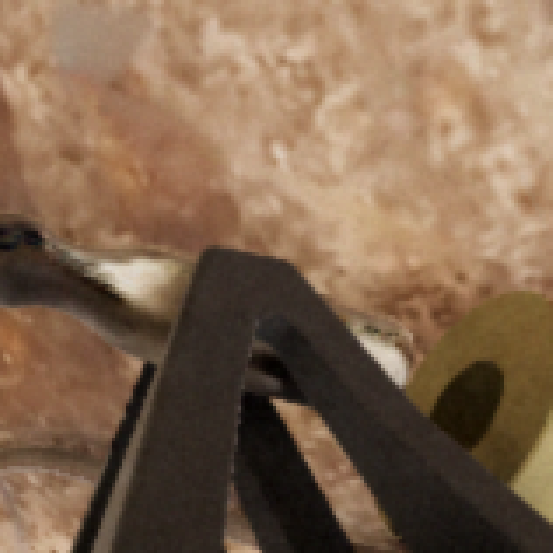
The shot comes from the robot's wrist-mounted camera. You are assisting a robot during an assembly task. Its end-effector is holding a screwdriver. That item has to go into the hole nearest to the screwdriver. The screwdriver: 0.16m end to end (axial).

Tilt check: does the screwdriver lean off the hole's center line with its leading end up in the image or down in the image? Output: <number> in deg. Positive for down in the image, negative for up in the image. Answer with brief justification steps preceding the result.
Leading end at (399, 374)
50 mm back along its center line: (100, 288)
If it were straight, that would be at (134, 214)
The difference has a component of 81.2 px down in the image
At about 6.71 px/mm, that's 81.2 / 6.71 = 12.1 mm
Its rear end leans asin(12.1 / 50) = 14° that way, so its leading end points up in the image
So: -14
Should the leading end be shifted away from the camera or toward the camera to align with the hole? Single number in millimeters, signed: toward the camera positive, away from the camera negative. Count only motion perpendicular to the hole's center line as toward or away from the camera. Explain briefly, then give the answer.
Leading end at (399, 374), hole at (462, 411)
Gap along the axis ≈ 11.4 mm
Pushed straight in, it lands at (451, 405)
Its miss has a component of 12.8 px away from the camera
Scale that way ≈ 2.96 px/mm
Offset = 12.8 / 2.96 = 4.3 mm
So: +4.3
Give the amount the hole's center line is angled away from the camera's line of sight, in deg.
60 degrees
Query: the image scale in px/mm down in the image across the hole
6.1
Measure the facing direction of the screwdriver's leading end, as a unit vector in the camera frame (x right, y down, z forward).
[0.93, 0.28, 0.25]
